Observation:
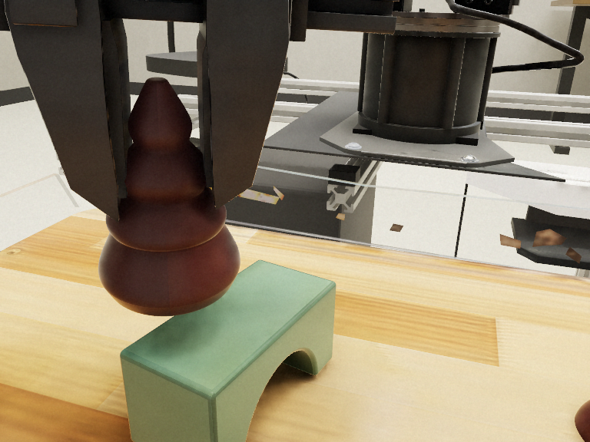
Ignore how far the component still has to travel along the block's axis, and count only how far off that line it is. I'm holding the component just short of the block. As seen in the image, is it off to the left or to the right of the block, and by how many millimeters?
To the left, 17.3 mm

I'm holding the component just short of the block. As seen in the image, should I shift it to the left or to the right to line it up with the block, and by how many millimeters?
To the right, 17.3 mm

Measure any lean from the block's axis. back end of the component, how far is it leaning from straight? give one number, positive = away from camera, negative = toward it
-7.1°

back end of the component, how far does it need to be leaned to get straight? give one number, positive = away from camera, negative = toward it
+7.1°

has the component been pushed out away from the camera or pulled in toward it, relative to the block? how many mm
pulled in toward the camera, 3.2 mm
